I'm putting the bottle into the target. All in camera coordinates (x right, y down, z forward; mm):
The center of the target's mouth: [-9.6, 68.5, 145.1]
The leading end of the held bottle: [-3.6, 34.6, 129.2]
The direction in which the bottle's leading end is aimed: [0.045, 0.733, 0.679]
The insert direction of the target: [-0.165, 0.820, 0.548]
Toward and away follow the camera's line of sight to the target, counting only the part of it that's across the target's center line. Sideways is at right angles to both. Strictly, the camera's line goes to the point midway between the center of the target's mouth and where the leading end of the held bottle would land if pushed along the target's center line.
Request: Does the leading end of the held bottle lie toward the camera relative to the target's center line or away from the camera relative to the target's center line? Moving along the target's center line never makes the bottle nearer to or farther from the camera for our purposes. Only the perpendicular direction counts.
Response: Away
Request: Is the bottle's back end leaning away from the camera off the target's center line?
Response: No
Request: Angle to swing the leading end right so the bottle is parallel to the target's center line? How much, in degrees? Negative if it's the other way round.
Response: -10
